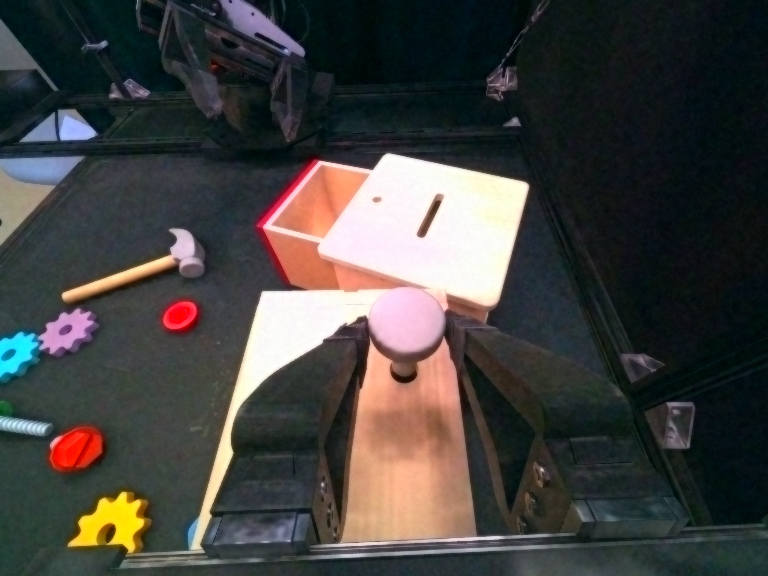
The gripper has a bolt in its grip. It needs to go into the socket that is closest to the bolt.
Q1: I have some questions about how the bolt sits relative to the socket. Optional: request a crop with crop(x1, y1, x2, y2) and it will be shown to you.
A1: crop(350, 320, 450, 420)
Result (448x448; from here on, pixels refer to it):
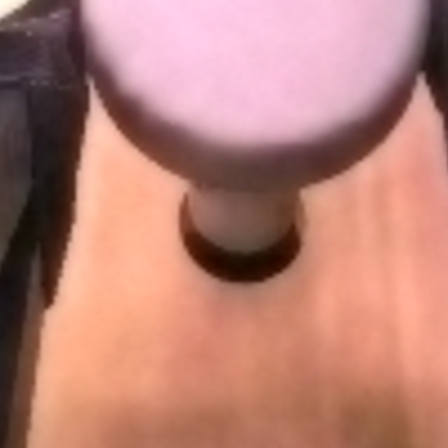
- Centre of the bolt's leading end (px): (242, 201)
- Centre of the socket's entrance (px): (242, 220)
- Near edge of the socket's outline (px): (241, 284)
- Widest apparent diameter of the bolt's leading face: 108 px
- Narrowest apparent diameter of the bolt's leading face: 103 px
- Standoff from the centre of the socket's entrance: 0.23 cm
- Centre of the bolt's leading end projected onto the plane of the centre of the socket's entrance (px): (241, 208)
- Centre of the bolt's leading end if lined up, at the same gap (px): (243, 213)
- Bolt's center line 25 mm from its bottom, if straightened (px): (244, 117)

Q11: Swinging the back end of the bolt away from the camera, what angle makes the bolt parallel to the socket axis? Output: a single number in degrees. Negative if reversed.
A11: 1

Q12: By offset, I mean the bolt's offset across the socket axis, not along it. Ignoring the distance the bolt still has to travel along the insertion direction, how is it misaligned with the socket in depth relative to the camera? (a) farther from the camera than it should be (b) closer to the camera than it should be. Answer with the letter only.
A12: a

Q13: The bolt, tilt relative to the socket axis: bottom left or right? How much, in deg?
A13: 1° left
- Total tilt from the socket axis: 1°
